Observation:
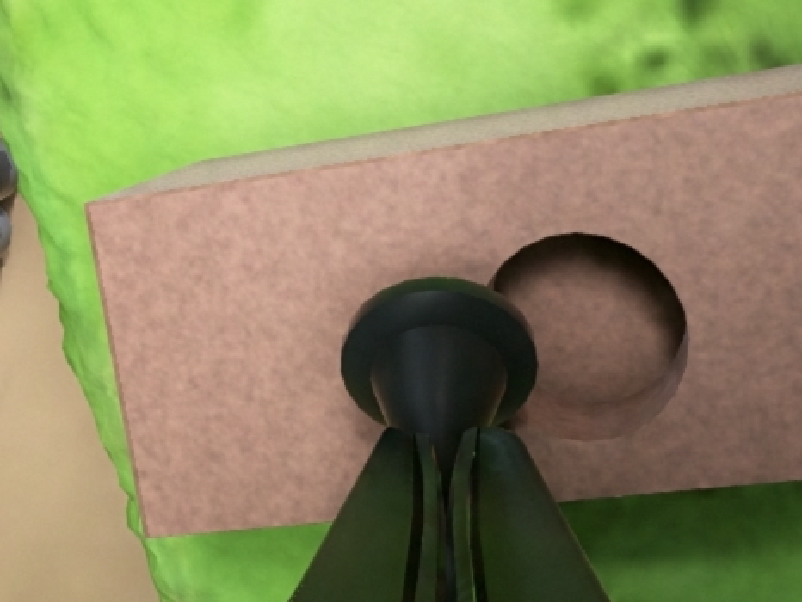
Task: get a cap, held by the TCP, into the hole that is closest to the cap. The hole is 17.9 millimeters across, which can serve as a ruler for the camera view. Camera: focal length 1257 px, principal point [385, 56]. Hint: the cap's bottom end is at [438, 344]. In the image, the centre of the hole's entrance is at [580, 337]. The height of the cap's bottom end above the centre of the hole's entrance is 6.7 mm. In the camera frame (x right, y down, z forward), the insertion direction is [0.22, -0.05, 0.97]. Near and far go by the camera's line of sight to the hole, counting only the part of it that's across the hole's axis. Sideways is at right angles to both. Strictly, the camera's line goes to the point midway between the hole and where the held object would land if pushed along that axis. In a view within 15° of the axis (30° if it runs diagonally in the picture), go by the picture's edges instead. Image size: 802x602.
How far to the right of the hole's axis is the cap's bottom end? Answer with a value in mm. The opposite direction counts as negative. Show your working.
Leading end at [438, 344], hole at [580, 337]
Gap along the axis ≈ 6.7 mm
Pushed straight in, it lands at [452, 323]
Its miss has a component of 122.7 px to the left
Scale that way ≈ 11.84 px/mm
Offset = 122.7 / 11.84 = 10.4 mm
Answer: -10.4
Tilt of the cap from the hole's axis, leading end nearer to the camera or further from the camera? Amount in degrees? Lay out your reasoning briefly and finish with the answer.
Leading end at [438, 344]
10 mm back along its center line: [438, 436]
If it were straight, that would be at [414, 381]
The difference has a component of 44.4 px further from the camera
At about 12.89 px/mm, that's 44.4 / 12.89 = 3.4 mm
Its rear end leans asin(3.4 / 10) = 20° that way, so its leading end points nearer to the camera
Answer: 20 degrees nearer
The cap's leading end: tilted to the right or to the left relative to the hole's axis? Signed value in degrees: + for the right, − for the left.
-18
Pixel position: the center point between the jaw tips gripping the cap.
[439, 500]
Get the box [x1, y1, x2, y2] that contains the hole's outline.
[475, 232, 689, 441]
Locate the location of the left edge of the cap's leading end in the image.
[345, 321]
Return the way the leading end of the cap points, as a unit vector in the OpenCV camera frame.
[0.04, -0.49, 0.87]
